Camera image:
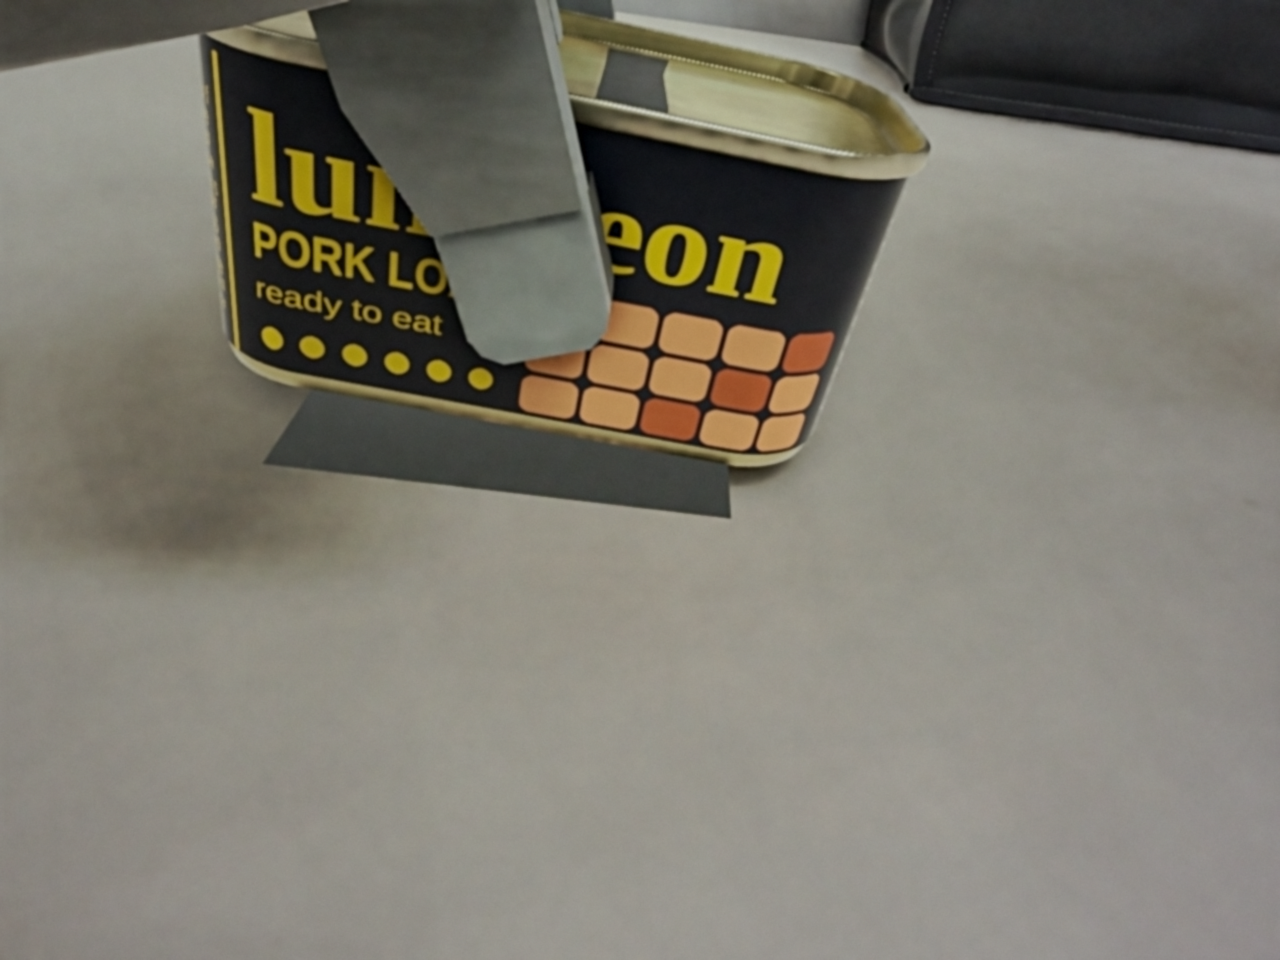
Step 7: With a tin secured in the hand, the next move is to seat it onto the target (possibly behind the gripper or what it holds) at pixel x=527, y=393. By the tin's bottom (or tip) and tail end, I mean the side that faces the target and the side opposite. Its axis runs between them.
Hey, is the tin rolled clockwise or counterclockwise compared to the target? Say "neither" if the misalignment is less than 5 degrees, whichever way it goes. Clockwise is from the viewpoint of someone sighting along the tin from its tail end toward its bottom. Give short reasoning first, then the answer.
Across its bottom, its midline runs from [260, 306] to [795, 407]
Matched to the target, that would run from [260, 305] to [796, 407]
So it's rolled about 0°
So: neither

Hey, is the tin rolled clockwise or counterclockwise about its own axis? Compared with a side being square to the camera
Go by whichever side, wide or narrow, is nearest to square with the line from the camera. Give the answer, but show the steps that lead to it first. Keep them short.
Across its bottom, its midline runs from [260, 306] to [795, 407]
Square to the camera, that would run from [254, 313] to [793, 399]
So it's rolled about 3° clockwise
So: Clockwise

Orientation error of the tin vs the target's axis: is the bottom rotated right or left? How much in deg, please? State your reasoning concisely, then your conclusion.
Bottom at [534, 357]
50 mm back along its center line: [578, 50]
If it were straight, that would be at [556, 46]
The difference has a component of 22.7 px right
At about 7.07 px/mm, that's 22.7 / 7.07 = 3.2 mm
Its tail end leans asin(3.2 / 50) = 4° that way, so its bottom points left
So: Left, 4 degrees
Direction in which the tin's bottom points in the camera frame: [-0.19, 0.81, 0.56]
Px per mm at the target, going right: 5.7
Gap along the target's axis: 7.0 mm
